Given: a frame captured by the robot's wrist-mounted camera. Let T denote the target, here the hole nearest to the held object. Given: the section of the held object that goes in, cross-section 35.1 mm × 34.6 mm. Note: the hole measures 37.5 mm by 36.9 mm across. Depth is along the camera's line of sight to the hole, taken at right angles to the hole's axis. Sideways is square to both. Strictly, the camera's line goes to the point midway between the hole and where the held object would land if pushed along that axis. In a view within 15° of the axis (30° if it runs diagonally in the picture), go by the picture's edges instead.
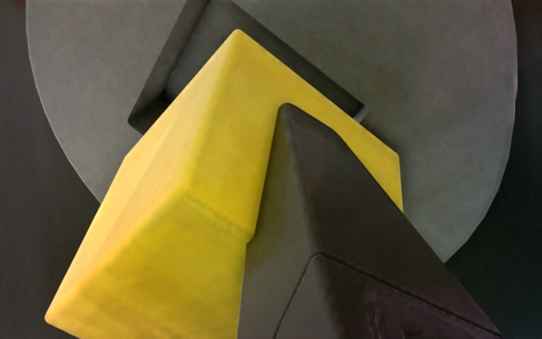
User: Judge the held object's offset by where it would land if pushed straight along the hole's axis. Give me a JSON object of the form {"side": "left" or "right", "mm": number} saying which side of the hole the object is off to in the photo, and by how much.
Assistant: {"side": "right", "mm": 7.4}

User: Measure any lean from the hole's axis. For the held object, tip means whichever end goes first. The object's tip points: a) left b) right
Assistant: a

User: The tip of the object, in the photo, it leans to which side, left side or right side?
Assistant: left

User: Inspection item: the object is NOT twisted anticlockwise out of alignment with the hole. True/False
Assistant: True

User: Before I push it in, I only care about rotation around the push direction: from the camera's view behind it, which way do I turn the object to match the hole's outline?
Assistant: Counterclockwise

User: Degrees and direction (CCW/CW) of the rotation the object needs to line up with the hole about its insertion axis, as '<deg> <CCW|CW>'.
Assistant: 9 CCW
